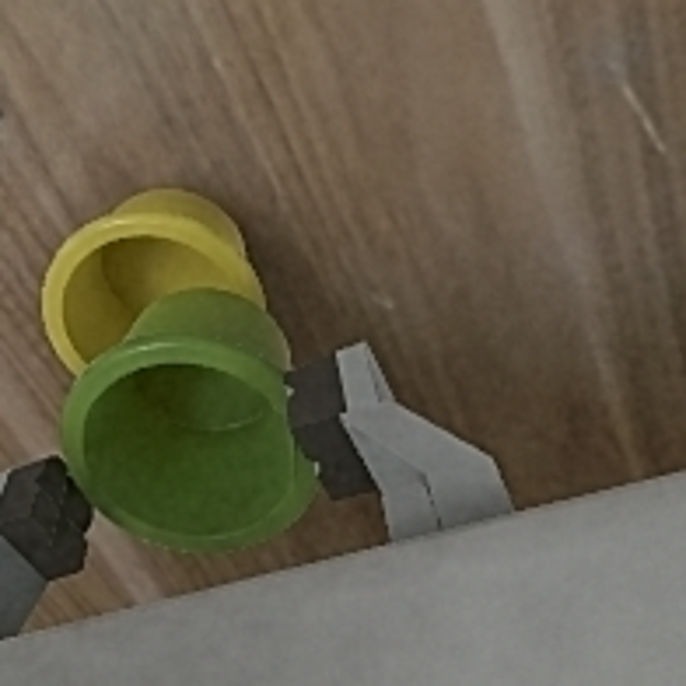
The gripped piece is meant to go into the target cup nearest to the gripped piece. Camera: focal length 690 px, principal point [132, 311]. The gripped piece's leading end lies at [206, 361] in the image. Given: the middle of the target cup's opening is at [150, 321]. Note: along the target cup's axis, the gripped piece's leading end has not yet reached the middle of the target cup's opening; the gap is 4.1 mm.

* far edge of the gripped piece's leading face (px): [188, 426]
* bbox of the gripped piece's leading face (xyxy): [126, 286, 290, 429]
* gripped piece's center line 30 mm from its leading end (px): [190, 436]
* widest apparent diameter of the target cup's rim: 183 px
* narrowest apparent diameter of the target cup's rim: 156 px
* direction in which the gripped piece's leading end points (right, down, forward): [0.20, -0.44, 0.88]
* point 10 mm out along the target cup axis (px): [142, 343]
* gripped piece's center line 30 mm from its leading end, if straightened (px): [192, 443]
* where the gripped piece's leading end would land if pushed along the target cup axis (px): [208, 352]
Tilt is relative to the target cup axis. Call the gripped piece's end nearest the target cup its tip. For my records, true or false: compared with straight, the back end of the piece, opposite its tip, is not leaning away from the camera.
True
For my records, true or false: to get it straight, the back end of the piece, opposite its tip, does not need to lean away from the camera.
False
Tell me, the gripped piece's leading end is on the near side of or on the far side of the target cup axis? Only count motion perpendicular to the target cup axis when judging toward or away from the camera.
far side
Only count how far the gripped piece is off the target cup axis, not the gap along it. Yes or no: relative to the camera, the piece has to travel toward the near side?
Yes
